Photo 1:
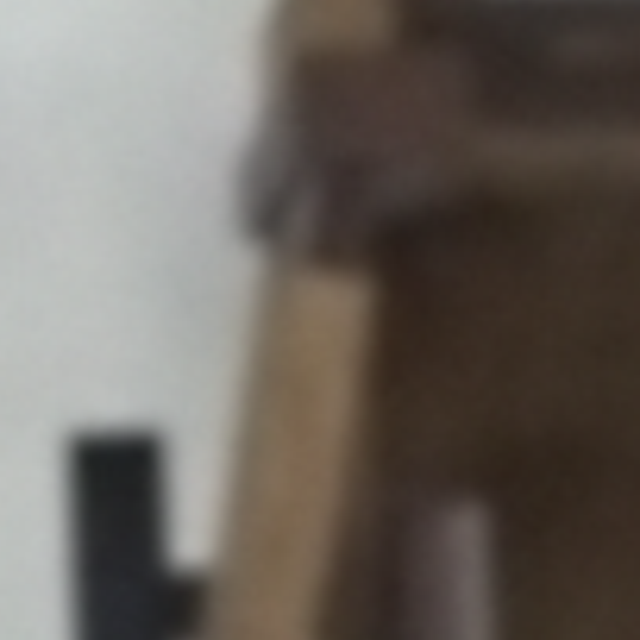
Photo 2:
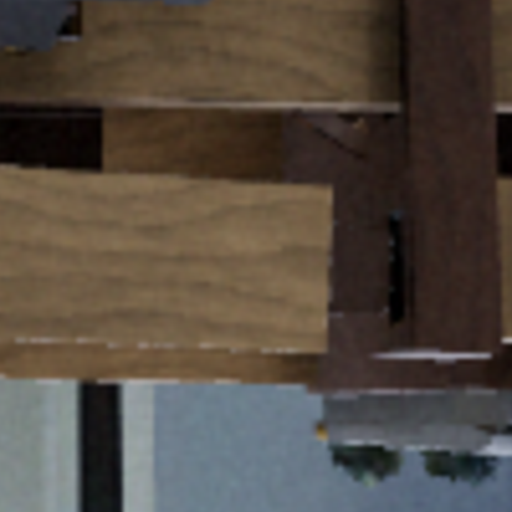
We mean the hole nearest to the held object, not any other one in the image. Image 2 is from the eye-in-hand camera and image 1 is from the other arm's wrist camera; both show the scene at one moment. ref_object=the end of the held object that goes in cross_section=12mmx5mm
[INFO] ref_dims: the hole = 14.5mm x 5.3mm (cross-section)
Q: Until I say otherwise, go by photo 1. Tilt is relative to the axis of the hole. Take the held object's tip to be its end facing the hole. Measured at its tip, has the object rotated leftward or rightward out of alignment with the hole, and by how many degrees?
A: Rightward, 12°
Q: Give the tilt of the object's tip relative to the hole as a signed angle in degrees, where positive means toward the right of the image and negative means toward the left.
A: +12°
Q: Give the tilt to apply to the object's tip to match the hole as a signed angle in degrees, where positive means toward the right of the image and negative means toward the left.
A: -12°
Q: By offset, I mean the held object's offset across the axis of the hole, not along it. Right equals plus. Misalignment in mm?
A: -2 mm
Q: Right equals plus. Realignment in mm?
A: 2 mm
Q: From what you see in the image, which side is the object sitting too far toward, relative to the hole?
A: The left
